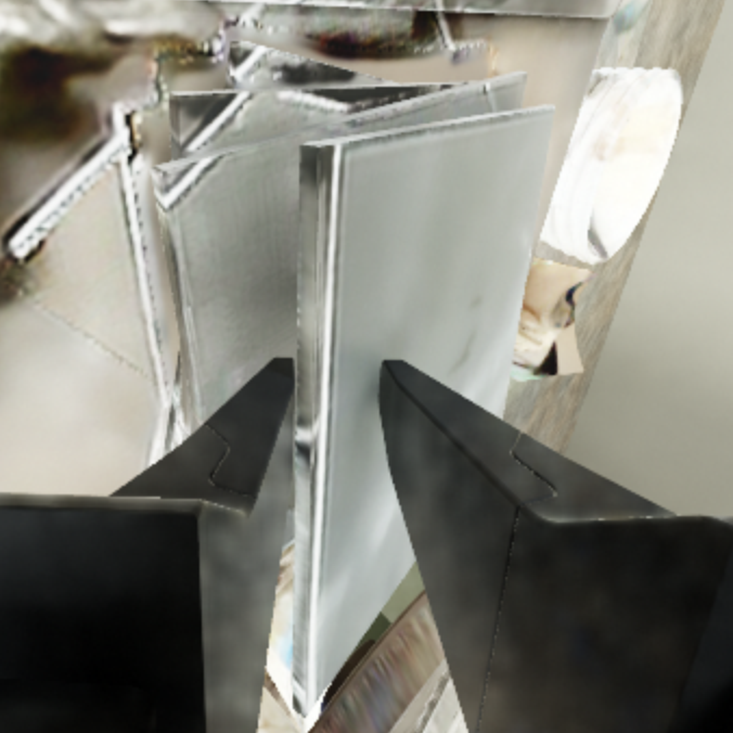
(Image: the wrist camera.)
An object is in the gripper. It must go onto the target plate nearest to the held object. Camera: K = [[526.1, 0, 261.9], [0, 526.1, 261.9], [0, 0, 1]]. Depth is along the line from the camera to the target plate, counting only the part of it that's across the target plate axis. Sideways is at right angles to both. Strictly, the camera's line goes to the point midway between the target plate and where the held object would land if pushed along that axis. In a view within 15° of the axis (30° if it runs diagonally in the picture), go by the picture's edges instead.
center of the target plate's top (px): (383, 327)
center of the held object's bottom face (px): (437, 357)
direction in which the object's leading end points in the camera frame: [-0.75, -0.21, 0.63]
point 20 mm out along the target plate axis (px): (441, 358)
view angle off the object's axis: 72 deg
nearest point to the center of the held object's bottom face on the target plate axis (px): (436, 356)
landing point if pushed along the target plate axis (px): (383, 328)

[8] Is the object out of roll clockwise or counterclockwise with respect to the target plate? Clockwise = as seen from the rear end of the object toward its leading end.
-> clockwise

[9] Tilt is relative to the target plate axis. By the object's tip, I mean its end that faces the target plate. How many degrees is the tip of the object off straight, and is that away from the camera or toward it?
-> 7°, toward the camera

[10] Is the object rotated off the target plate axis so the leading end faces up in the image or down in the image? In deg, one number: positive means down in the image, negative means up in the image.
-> 10

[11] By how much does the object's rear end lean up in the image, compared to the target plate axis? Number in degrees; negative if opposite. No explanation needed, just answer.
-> 10

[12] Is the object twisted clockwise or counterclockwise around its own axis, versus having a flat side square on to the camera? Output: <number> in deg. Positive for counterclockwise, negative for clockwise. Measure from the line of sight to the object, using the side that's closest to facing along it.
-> 30
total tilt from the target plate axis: 12 deg
